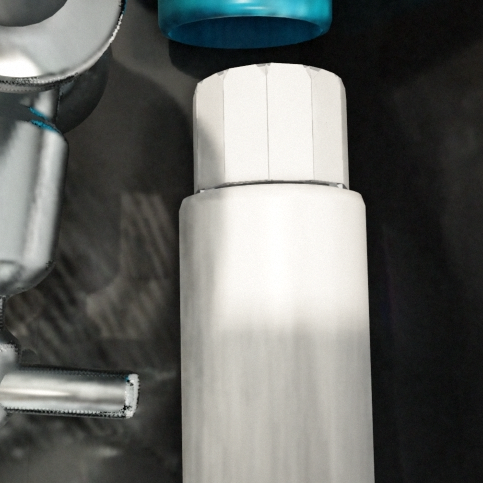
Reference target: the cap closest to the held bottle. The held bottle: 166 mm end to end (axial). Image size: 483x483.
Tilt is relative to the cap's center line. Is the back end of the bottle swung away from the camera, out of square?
No

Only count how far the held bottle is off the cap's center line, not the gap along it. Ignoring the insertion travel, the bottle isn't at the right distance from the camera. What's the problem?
It's too close to the camera.

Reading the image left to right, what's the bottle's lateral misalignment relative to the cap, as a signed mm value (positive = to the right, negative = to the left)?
+5 mm

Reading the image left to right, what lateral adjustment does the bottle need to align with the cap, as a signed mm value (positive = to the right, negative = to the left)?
-5 mm
